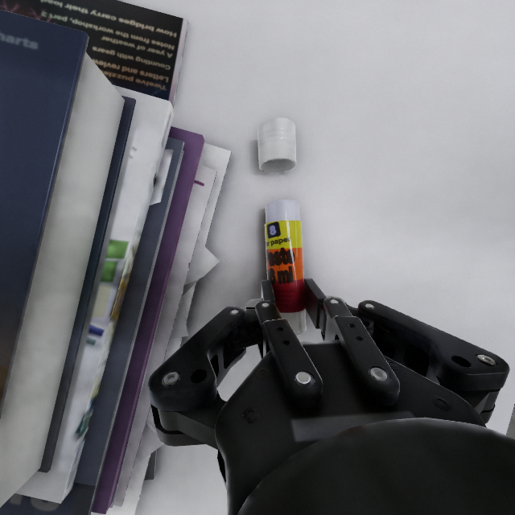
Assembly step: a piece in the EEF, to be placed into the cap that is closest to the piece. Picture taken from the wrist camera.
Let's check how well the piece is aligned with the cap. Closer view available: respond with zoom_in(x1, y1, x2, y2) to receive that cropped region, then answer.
zoom_in(180, 110, 410, 340)
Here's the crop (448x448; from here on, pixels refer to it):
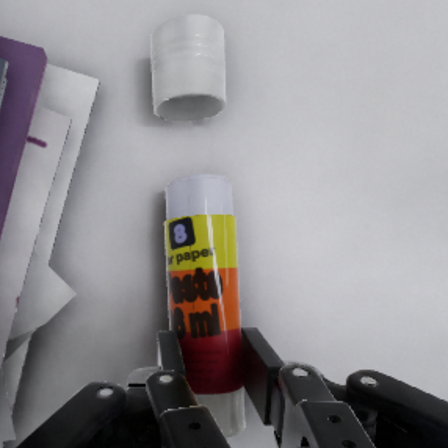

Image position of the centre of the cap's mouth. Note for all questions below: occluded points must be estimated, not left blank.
x=189, y=109

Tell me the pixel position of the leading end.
x=197, y=180

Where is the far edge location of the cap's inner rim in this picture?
x=190, y=121

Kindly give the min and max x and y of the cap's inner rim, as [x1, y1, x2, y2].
[155, 94, 223, 121]

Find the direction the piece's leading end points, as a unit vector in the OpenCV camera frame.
[-0.05, -1.00, -0.02]

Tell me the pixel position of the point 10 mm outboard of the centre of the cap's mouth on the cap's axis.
x=190, y=134

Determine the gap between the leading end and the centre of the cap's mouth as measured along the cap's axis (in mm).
28 mm

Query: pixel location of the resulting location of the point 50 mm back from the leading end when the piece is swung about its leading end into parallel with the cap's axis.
x=202, y=302

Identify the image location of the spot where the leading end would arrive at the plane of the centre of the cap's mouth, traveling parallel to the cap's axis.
x=195, y=110

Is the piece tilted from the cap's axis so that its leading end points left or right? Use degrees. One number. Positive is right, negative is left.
-1

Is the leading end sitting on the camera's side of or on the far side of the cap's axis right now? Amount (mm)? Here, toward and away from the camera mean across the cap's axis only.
Far side, 2 mm

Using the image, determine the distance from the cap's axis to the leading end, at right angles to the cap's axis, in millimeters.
3 mm

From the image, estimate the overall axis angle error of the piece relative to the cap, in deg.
1°
